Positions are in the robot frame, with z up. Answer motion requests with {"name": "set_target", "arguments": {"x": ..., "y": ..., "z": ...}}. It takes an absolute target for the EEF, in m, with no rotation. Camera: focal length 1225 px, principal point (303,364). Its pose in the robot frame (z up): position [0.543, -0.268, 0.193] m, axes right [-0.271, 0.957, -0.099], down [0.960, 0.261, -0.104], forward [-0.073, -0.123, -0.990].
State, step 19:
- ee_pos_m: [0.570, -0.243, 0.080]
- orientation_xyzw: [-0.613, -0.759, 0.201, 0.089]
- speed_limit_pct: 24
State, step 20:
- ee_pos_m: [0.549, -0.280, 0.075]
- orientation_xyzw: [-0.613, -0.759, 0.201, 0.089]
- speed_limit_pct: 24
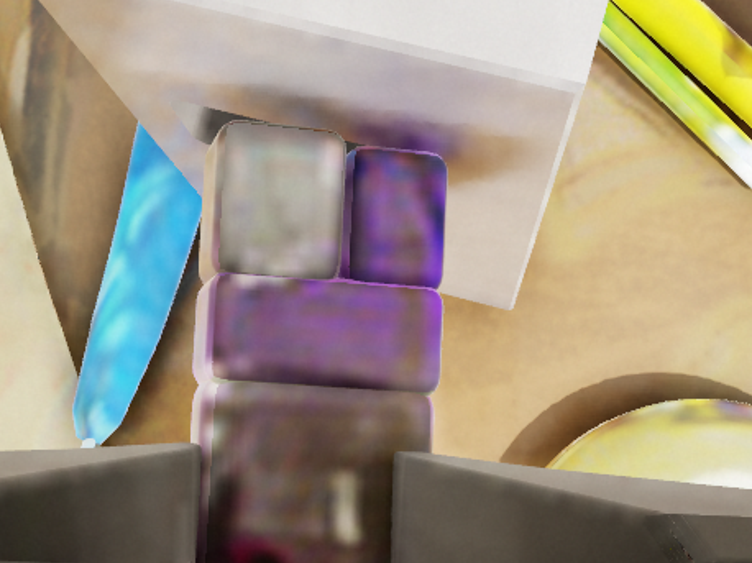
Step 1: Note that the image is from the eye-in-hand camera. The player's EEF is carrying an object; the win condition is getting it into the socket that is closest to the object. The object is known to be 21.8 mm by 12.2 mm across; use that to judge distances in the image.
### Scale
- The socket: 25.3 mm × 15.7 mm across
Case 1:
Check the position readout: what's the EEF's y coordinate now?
-0.280 m
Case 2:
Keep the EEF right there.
{"name": "set_target", "arguments": {"x": 0.549, "y": -0.280, "z": 0.075}}
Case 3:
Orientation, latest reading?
[-0.613, -0.759, 0.201, 0.089]
